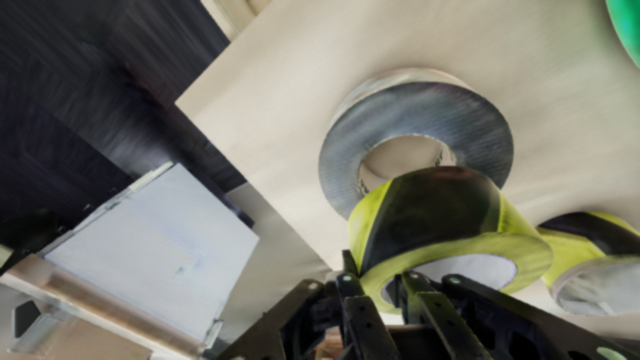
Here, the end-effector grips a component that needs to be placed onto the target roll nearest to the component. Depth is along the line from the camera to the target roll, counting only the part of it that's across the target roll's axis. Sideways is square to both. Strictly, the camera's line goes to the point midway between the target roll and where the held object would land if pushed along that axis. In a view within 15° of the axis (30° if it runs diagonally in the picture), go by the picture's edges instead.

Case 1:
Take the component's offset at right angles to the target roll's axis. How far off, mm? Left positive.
-4.1 mm
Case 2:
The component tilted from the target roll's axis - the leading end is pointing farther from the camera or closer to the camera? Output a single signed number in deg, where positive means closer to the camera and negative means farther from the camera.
+10.0
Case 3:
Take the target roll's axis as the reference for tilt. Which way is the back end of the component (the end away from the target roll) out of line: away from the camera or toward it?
Away from the camera
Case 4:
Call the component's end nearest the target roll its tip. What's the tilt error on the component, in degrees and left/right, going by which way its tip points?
8.7° left
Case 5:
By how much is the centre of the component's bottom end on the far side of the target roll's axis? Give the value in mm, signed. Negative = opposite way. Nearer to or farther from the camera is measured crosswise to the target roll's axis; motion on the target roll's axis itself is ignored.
+32.5
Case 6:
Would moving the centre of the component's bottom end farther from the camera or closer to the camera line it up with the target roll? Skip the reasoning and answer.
closer
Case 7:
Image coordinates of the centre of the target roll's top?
(403, 178)
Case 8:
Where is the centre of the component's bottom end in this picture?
(418, 220)
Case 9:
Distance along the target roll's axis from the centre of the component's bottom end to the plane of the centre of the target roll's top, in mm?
15.2 mm
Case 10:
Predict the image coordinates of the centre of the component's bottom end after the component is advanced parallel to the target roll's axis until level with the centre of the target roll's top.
(415, 207)
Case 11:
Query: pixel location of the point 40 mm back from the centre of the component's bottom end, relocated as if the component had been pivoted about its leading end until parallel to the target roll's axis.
(428, 266)
